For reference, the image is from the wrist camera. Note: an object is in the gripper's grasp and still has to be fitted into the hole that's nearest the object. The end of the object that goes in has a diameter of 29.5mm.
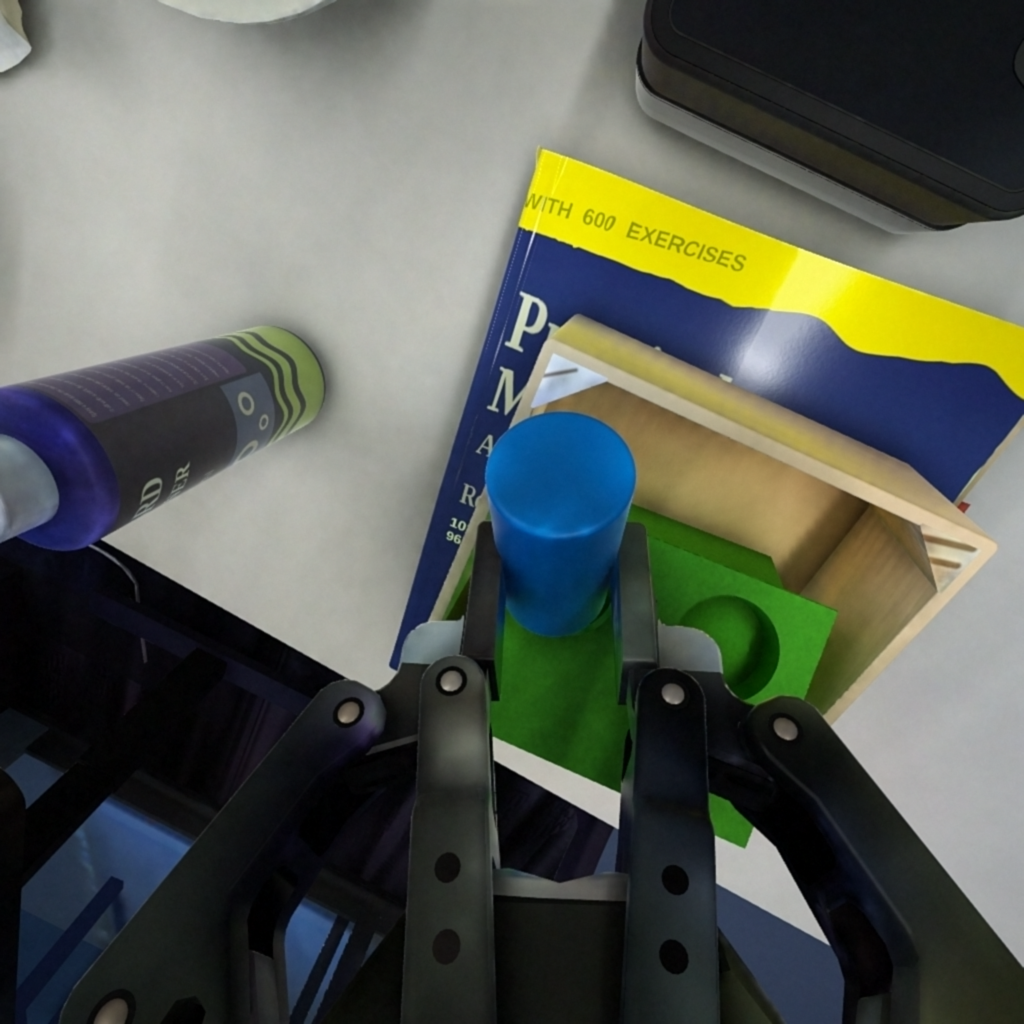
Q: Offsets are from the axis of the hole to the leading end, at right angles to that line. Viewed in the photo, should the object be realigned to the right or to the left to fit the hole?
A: Right
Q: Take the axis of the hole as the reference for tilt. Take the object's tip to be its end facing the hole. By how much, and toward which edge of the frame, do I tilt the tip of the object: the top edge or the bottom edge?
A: 26.3° toward the top edge
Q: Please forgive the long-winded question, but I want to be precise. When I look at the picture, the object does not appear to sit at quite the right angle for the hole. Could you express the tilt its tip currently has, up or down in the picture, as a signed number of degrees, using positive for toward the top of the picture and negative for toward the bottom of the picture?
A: -26.3°
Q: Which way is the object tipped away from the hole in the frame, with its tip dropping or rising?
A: dropping
